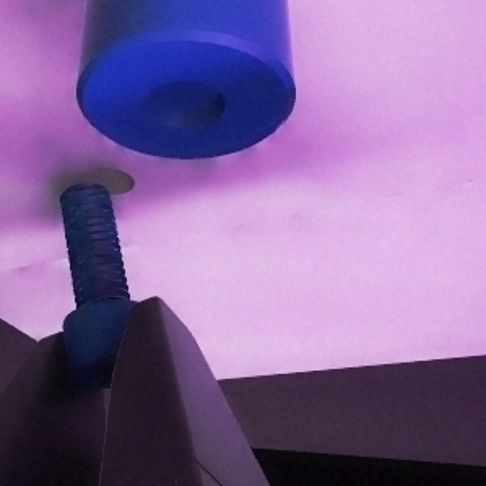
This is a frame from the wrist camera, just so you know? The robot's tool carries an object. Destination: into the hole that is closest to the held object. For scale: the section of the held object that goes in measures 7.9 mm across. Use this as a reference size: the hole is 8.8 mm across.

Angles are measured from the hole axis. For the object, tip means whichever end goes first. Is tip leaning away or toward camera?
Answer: away

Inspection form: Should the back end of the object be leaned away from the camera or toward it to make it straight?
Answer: The back end should be leaned 3° away from the camera.

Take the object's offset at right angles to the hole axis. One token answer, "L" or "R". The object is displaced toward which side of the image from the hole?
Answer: L

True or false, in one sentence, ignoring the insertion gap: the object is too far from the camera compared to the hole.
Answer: False, it is not too far from the camera.

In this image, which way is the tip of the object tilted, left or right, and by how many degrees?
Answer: Left, 13 degrees

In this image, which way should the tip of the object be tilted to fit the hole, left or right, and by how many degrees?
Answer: Right, 13 degrees
